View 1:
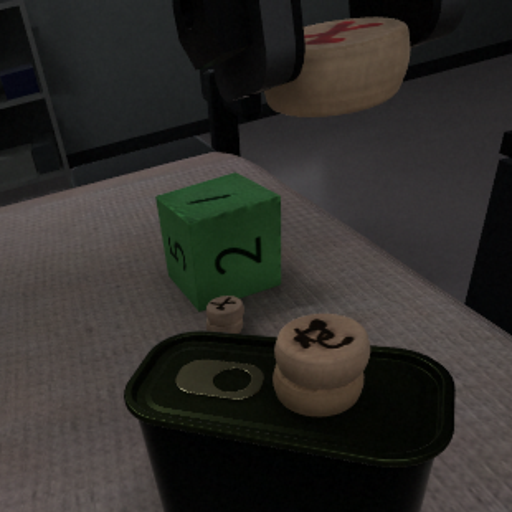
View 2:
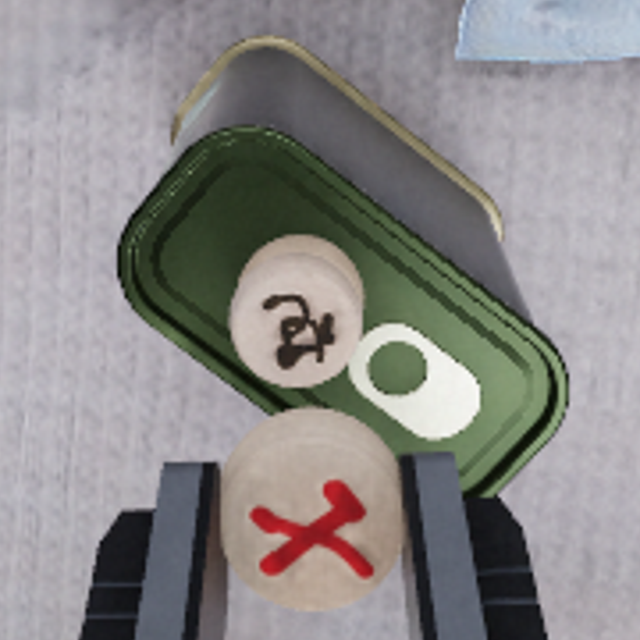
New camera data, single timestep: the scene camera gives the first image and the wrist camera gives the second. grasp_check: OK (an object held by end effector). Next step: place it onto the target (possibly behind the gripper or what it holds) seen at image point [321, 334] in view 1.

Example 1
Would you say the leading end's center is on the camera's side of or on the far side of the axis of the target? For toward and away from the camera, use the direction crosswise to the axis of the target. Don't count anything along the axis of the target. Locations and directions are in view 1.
camera's side
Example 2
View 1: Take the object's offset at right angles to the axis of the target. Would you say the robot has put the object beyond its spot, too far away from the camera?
No
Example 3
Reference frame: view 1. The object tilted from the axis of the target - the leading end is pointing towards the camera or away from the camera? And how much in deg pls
away, 4°
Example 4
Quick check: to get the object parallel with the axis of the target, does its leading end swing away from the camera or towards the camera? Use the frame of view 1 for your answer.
towards
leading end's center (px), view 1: [330, 97]
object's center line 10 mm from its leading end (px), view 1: [335, 33]
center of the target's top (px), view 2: [295, 331]
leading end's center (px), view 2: [312, 487]
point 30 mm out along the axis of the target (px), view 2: [291, 417]
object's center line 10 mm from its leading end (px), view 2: [311, 528]
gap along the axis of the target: 58 mm
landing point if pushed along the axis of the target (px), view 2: [313, 301]
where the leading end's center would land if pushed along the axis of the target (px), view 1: [321, 349]
